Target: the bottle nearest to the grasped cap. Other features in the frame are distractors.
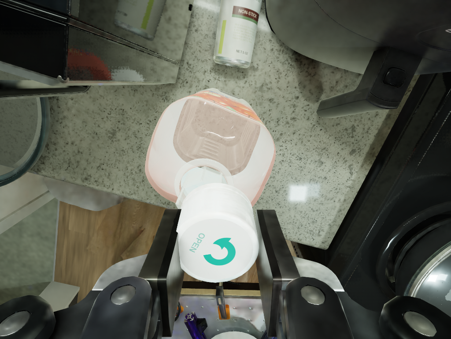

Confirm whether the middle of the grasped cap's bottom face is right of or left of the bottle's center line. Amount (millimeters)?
Right, 6.9 mm

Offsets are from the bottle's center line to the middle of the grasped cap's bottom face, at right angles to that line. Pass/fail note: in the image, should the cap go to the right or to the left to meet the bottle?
To the left

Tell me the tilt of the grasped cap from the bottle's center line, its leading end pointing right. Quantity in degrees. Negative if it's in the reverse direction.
-1

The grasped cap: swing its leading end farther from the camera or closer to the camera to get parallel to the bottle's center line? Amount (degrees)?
0°
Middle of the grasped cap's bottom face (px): [216, 214]
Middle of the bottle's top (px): [202, 204]
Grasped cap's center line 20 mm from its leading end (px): [215, 244]
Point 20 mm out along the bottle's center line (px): [197, 228]
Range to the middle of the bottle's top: 11.4 cm
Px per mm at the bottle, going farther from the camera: 1.9

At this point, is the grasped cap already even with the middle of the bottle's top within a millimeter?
No
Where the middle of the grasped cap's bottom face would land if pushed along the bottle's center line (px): [217, 203]
